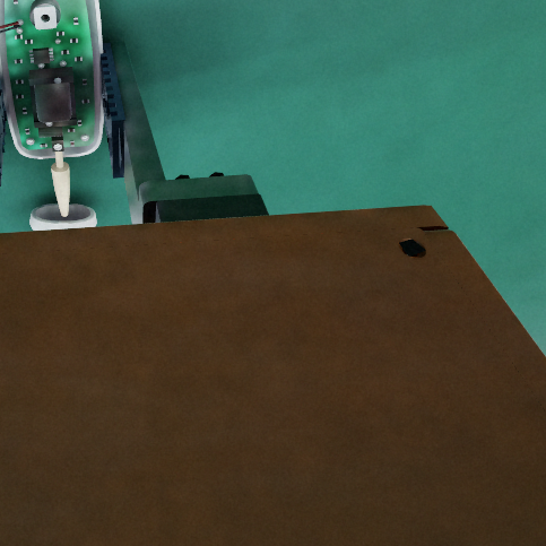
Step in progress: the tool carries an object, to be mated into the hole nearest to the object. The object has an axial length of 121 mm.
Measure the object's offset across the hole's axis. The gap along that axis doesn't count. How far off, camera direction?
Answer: 1.6 mm too close to the camera.

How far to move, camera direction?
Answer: 1.6 mm away from the camera.

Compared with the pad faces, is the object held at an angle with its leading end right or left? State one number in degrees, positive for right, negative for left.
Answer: 0

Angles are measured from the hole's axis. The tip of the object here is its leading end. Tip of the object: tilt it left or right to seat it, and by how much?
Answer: Left by 5°

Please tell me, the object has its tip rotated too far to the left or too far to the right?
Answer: Too far to the right.

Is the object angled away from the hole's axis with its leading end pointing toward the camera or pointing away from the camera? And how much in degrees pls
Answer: away, 1°

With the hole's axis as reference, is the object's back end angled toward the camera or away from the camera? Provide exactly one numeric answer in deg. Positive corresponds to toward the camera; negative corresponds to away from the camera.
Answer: 1
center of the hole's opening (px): (63, 212)
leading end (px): (64, 214)
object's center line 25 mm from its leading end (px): (60, 165)
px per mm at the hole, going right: 2.5
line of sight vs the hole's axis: 46°
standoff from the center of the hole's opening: 0.7 mm
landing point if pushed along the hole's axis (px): (64, 215)
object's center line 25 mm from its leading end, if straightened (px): (65, 165)
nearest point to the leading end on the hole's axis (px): (63, 211)
